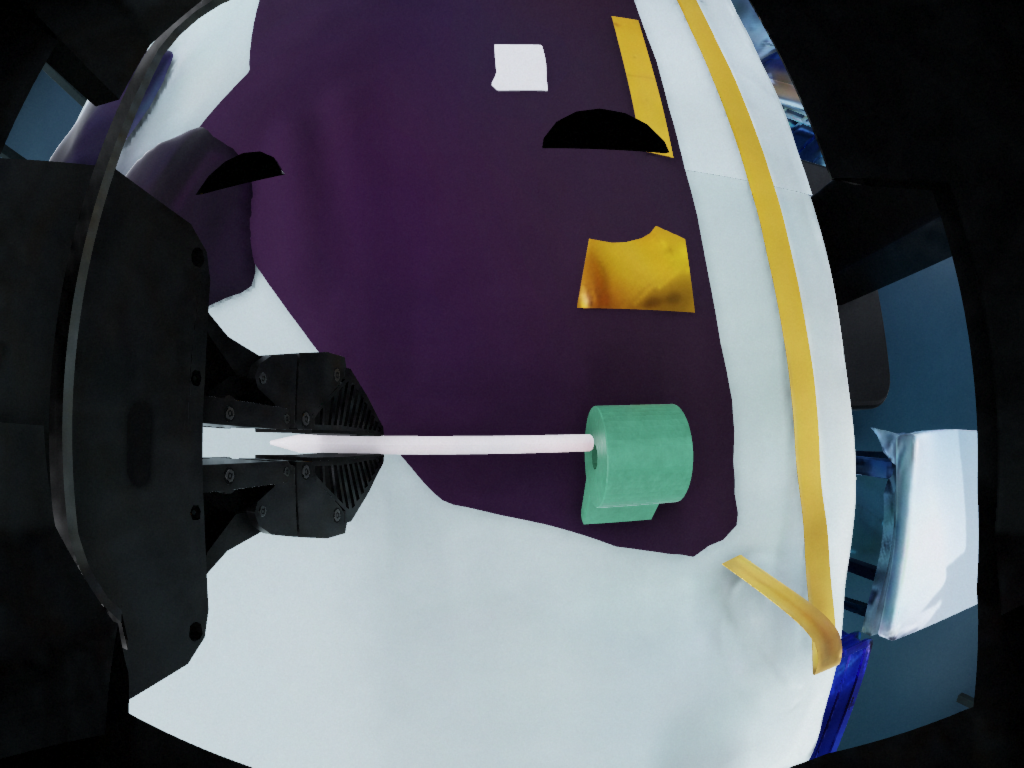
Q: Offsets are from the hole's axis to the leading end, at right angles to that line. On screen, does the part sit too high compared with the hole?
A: Yes
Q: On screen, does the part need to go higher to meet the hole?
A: No
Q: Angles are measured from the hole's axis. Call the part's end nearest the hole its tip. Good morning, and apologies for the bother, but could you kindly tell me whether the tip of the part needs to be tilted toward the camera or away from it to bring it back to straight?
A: Toward
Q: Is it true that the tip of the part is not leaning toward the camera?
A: Yes
